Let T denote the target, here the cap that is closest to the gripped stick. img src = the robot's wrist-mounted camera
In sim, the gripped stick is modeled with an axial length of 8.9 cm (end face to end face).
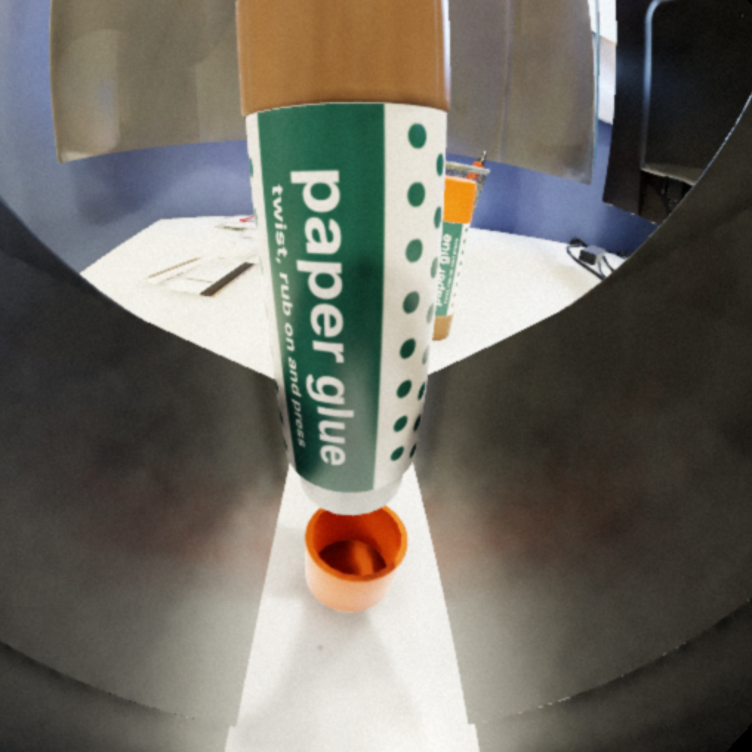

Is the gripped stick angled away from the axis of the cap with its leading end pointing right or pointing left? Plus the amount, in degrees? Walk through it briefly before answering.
Leading end at (351, 473)
50 mm back along its center line: (349, 252)
If it were straight, that would be at (375, 253)
The difference has a component of 25.8 px left
At about 6.5 px/mm, that's 25.8 / 6.5 = 4.0 mm
Its rear end leans asin(4.0 / 50) = 5° that way, so its leading end points right
Final answer: 5° right
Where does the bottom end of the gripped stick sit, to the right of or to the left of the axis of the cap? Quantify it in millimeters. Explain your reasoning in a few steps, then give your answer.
Leading end at (351, 473), cap at (357, 536)
Gap along the axis ≈ 25.9 mm
Pushed straight in, it lands at (343, 532)
Its miss has a component of 14.5 px left
Scale that way ≈ 3.63 px/mm
Offset = 14.5 / 3.63 = 4.0 mm
Final answer: 4.0 mm left
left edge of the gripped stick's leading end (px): (300, 467)
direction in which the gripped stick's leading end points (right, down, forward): [0.04, 0.83, 0.55]
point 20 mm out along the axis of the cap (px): (365, 493)
